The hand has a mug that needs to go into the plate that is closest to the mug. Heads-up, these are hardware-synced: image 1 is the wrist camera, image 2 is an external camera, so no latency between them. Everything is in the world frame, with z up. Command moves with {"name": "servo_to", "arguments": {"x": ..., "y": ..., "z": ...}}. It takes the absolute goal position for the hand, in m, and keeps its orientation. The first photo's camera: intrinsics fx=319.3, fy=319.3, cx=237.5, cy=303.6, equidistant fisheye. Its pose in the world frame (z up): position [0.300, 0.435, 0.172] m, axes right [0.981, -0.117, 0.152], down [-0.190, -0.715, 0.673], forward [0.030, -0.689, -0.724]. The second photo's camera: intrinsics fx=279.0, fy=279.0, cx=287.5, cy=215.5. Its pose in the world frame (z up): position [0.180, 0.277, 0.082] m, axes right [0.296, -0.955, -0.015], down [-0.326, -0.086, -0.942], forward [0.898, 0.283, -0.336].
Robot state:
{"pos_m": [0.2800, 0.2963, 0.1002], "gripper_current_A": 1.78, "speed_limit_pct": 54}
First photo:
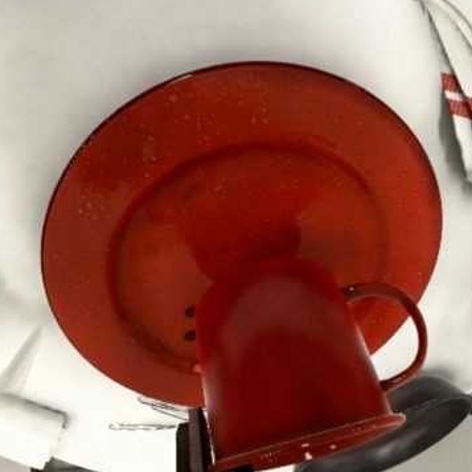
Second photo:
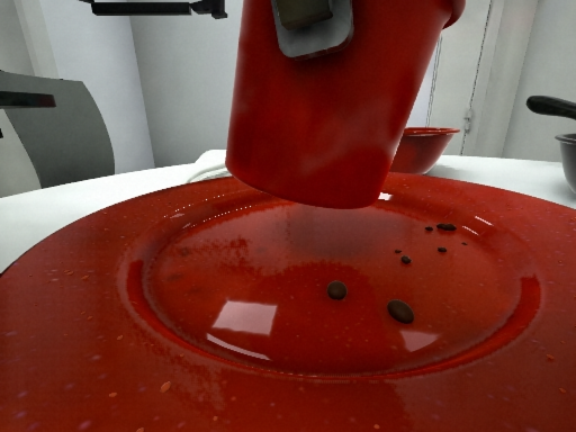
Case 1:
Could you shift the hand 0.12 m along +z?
{"name": "servo_to", "arguments": {"x": 0.2800, "y": 0.2963, "z": 0.2202}}
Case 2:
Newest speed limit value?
54%
